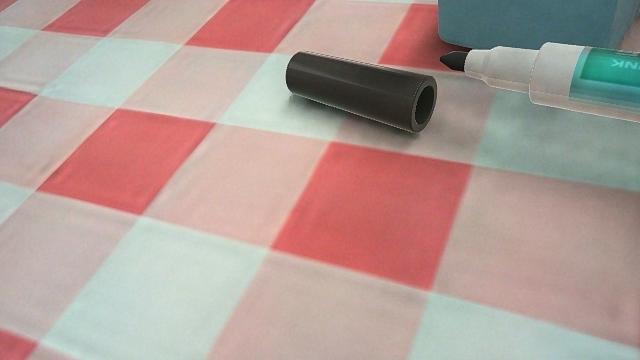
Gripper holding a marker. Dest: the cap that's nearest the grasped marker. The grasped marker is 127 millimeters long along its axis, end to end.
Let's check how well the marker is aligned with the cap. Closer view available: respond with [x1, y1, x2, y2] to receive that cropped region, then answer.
[400, 0, 590, 190]
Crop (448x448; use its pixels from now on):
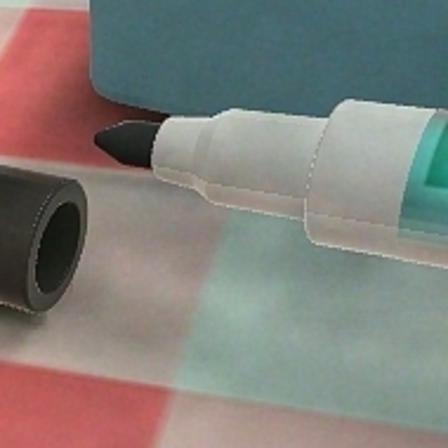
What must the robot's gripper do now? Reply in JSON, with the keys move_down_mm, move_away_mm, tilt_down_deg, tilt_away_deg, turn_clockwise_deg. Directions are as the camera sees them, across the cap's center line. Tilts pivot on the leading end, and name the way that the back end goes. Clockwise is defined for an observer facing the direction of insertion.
{"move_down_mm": 13.1, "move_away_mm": -0.5, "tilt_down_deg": 3, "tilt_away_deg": 2, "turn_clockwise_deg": 0}
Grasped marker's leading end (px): [95, 137]
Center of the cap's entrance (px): [58, 247]
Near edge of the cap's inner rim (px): [39, 245]
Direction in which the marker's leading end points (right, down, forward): [-0.80, -0.26, 0.54]
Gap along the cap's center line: 1 mm
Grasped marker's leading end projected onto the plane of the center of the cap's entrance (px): [90, 136]
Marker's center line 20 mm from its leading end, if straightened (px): [266, 174]
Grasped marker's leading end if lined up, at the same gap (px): [62, 249]
